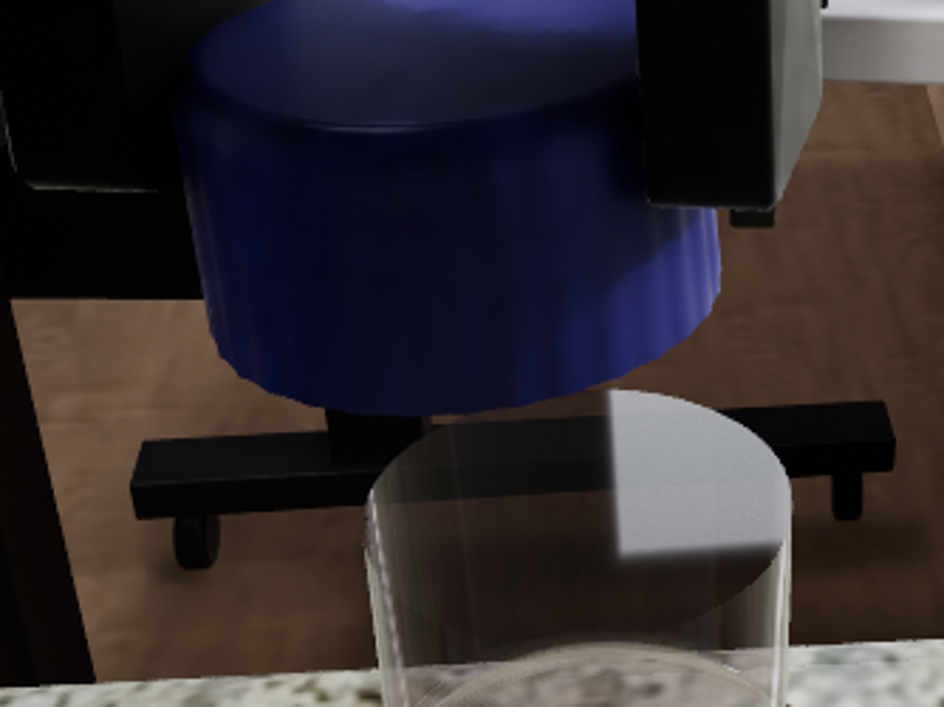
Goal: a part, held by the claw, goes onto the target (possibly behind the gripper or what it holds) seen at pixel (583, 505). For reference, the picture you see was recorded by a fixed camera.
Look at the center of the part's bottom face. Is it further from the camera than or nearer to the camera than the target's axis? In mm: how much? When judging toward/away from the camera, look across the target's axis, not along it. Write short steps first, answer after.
Leading end at (474, 290), target at (583, 505)
Gap along the axis ≈ 8.6 mm
Pushed straight on, it lands at (483, 402)
Its miss has a component of 111.0 px further from the camera
Scale that way ≈ 9.15 px/mm
Offset = 111.0 / 9.15 = 12.1 mm
Answer: 12.1 mm further
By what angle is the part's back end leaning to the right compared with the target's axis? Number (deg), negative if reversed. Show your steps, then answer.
Leading end at (474, 290)
10 mm back along its center line: (454, 144)
If it were straight, that would be at (463, 148)
The difference has a component of 8.7 px to the left
At about 17.23 px/mm, that's 8.7 / 17.23 = 0.5 mm
Its back end leans asin(0.5 / 10) = 3° that way, so its leading end points to the right
Answer: -3
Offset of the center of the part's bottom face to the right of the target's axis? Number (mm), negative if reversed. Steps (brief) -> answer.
Leading end at (474, 290), target at (583, 505)
Gap along the axis ≈ 8.6 mm
Pushed straight on, it lands at (483, 402)
Its miss has a component of 94.2 px to the left
Scale that way ≈ 16.34 px/mm
Offset = 94.2 / 16.34 = 5.8 mm
Answer: -5.8
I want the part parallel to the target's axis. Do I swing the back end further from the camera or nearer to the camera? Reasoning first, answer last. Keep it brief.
If it were straight, the part would be seen about 59° from end-on
It's seen about 63° from end-on
Its back end leans 63 - 59 = 4° further from the camera, so its leading end points nearer to the camera
Answer: nearer
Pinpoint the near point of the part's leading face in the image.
(475, 413)
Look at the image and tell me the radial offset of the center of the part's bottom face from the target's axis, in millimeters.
13.4
